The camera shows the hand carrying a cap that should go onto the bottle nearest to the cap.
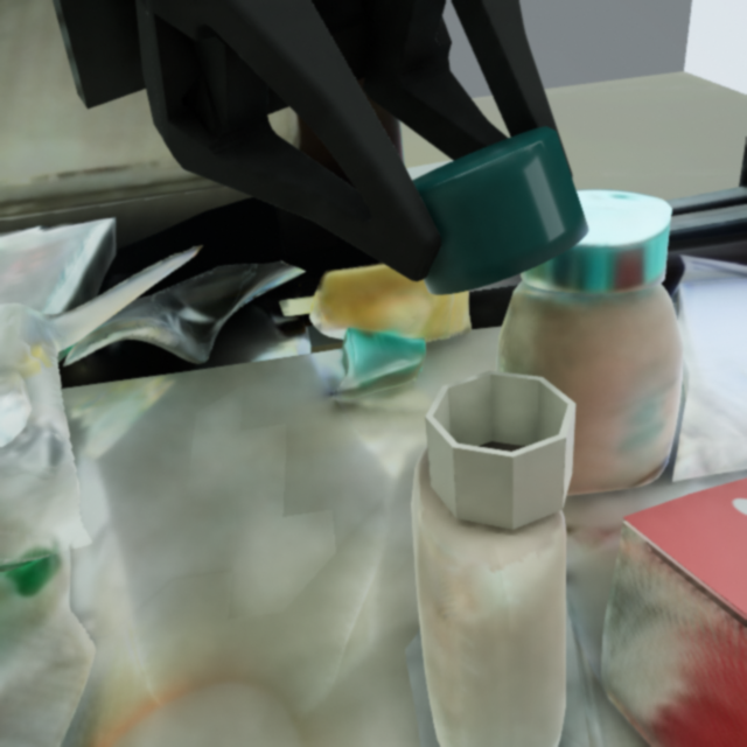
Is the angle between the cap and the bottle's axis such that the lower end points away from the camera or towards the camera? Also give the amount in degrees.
12 deg towards
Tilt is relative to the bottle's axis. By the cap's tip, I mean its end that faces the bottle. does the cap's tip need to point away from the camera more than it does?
yes
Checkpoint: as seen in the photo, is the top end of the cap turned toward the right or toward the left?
left
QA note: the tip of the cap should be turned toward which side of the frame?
Left
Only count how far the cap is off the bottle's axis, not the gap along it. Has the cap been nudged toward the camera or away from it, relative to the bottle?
Away from it
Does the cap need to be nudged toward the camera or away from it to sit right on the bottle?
Toward it
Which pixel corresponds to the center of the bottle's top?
[500, 409]
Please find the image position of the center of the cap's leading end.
[505, 258]
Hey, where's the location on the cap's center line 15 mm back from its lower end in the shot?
[481, 192]
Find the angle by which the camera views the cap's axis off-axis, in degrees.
78
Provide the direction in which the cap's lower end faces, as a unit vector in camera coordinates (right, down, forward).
[0.39, 0.88, 0.27]
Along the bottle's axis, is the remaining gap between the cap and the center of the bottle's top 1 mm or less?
No
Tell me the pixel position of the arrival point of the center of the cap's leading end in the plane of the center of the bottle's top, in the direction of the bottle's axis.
[506, 349]
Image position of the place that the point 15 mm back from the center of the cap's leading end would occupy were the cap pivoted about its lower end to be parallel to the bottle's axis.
[505, 190]
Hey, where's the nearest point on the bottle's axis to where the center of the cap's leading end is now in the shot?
[499, 311]
